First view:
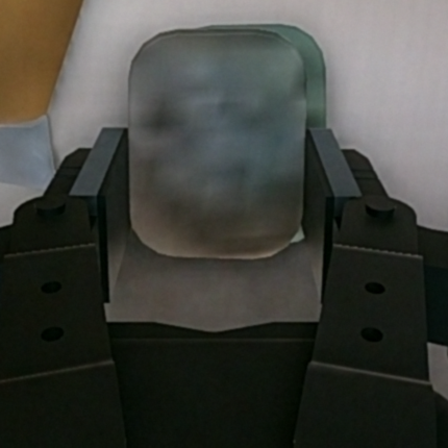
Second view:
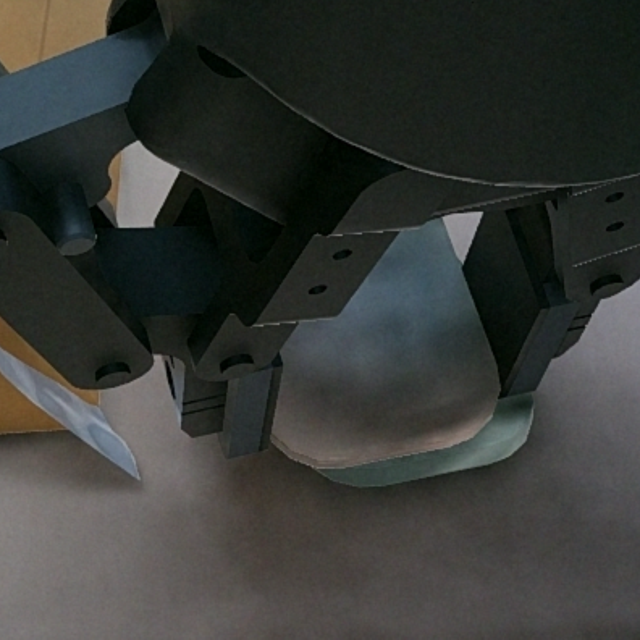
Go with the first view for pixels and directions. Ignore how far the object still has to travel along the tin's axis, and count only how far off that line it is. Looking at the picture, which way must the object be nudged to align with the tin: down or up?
Up
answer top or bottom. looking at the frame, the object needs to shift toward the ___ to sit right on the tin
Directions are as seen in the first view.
top
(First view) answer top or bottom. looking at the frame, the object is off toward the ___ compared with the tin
bottom
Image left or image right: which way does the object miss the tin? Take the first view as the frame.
Image left
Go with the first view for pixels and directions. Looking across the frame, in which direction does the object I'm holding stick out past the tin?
To the left.
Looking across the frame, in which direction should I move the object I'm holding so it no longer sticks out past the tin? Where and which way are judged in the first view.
To the right.
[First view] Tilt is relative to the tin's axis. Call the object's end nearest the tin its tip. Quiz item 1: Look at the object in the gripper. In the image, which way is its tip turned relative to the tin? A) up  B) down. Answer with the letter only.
A
